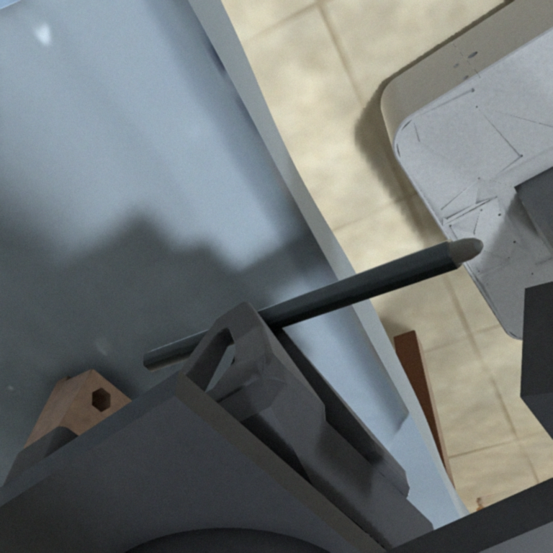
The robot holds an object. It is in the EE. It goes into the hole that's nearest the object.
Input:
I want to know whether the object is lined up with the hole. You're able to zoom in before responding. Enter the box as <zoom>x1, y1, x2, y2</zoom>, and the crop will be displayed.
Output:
<zoom>40, 270, 260, 490</zoom>
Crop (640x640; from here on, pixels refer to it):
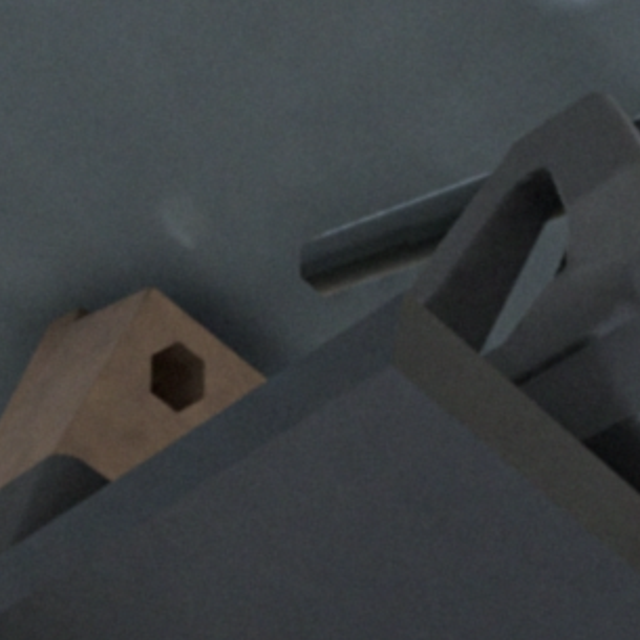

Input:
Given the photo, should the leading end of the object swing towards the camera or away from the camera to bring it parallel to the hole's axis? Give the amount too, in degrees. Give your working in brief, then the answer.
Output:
Leading end at (321, 266)
20 mm back along its center line: (411, 233)
If it were straight, that would be at (417, 224)
The difference has a component of 8.0 px towards the camera
At about 5.33 px/mm, that's 8.0 / 5.33 = 1.5 mm
Its back end leans asin(1.5 / 20) = 4° that way, so its leading end points away from the camera
So: towards, 4°

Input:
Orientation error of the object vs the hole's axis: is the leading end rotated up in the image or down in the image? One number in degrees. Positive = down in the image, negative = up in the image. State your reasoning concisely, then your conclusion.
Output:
Leading end at (321, 266)
20 mm back along its center line: (411, 233)
If it were straight, that would be at (417, 224)
The difference has a component of 7.0 px down in the image
At about 7.5 px/mm, that's 7.0 / 7.5 = 0.9 mm
Its back end leans asin(0.9 / 20) = 3° that way, so its leading end points up in the image
So: -3

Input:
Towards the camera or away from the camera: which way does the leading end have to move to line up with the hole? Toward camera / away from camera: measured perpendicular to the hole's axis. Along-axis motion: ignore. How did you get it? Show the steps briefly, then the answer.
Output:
Leading end at (321, 266), hole at (177, 376)
Gap along the axis ≈ 42.4 mm
Pushed straight in, it lands at (144, 343)
Its miss has a component of 18.6 px towards the camera
Scale that way ≈ 5.52 px/mm
Offset = 18.6 / 5.52 = 3.4 mm
So: away
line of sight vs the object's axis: 38°
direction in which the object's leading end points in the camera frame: [-0.74, 0.30, 0.61]
